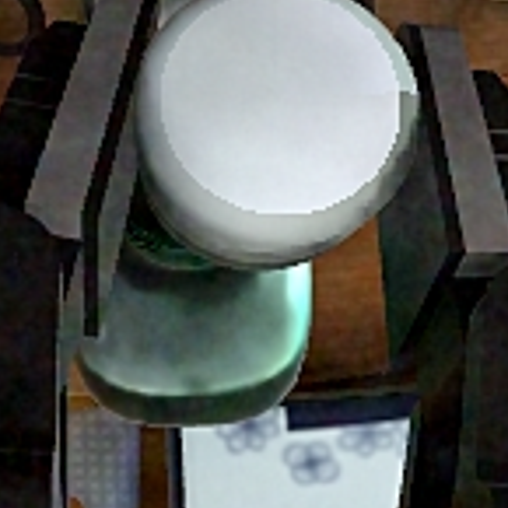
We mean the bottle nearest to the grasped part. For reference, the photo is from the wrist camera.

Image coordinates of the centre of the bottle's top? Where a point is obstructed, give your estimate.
(187, 170)
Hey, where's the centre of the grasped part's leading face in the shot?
(258, 154)
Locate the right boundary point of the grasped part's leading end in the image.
(376, 154)
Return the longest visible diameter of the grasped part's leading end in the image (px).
239
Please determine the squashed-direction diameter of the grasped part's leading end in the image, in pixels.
224
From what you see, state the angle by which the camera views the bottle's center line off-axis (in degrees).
13.5
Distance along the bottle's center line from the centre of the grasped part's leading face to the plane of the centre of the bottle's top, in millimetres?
Can't tell exactly from nearly end-on: roughly 1 to 14 mm. A side view would help.
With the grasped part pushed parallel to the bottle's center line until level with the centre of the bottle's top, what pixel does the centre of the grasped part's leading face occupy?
(253, 170)
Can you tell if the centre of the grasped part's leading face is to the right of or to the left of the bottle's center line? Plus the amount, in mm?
9.0 mm right
